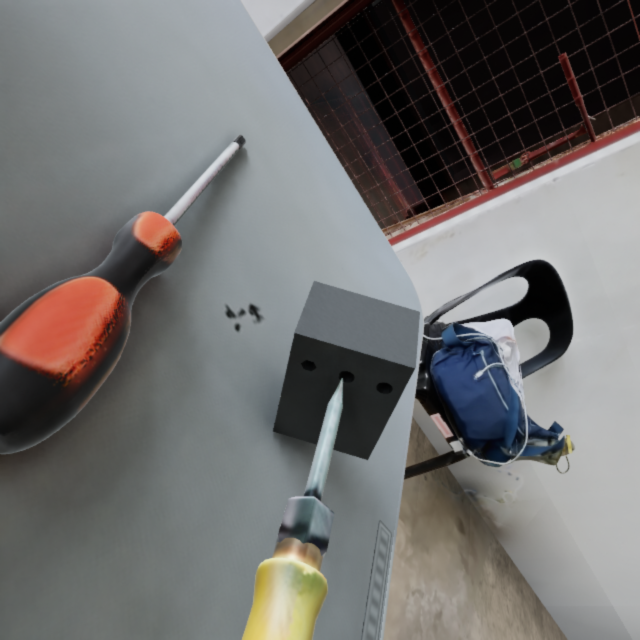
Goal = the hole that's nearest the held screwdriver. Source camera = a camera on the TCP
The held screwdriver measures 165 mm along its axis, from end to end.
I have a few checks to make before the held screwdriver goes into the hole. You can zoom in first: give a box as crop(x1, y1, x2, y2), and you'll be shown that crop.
crop(280, 340, 380, 440)
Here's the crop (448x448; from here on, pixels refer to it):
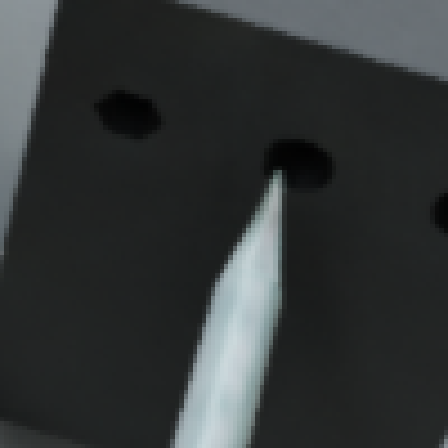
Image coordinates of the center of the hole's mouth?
(297, 165)
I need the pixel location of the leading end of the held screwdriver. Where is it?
(273, 190)
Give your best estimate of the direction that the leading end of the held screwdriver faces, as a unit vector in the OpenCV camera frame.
[0.21, -0.58, 0.79]
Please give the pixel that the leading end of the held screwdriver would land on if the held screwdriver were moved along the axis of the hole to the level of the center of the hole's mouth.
(280, 163)
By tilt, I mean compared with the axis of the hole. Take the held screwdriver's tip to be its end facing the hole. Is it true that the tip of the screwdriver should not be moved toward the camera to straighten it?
No
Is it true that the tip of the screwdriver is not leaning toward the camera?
Yes
